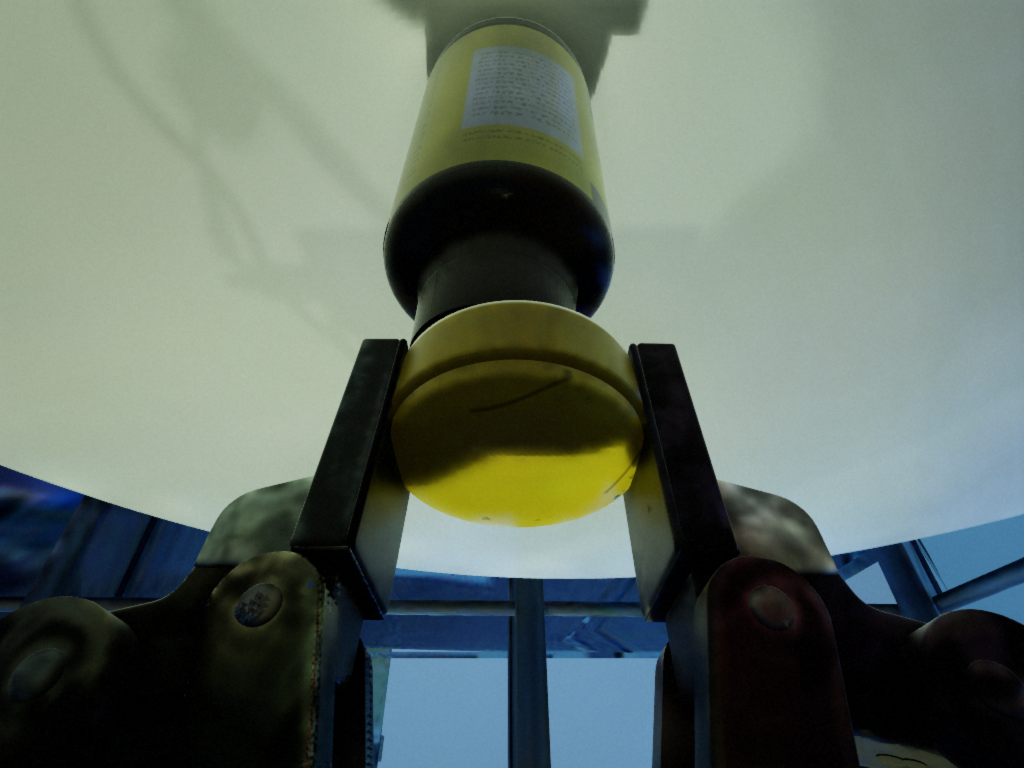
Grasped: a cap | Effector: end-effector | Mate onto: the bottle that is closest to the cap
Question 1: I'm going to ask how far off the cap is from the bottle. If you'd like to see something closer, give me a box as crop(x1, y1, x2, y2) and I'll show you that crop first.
crop(360, 180, 720, 540)
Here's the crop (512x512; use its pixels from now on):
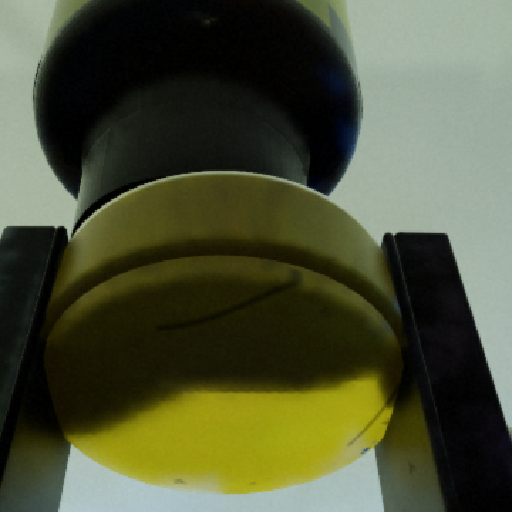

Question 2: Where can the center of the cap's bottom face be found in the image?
(223, 305)

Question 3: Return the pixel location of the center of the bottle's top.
(191, 264)

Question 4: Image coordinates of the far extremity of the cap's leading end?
(218, 403)

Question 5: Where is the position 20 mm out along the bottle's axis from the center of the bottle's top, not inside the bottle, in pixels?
(185, 399)

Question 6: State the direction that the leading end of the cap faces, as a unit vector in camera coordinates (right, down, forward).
[0.02, -0.71, 0.70]

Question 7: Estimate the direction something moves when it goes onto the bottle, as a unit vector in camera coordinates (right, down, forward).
[0.01, -0.79, 0.61]

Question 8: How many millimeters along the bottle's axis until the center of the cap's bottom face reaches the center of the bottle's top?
8.6 mm

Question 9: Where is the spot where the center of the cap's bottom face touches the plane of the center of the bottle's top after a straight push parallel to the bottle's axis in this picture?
(223, 252)

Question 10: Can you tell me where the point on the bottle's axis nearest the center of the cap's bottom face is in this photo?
(188, 317)

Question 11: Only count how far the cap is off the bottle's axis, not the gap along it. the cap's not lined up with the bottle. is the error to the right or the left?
to the right

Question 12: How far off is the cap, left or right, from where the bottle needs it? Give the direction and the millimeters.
4.2 mm right

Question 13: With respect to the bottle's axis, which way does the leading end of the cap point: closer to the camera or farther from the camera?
farther

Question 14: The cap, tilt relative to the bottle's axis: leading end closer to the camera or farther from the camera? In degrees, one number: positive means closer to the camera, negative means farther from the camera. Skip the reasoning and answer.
-7

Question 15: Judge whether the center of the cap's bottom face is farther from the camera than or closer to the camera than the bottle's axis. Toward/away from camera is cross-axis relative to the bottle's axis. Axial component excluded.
closer

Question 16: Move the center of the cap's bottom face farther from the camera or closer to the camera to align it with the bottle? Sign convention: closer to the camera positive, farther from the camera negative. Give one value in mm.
-2.6
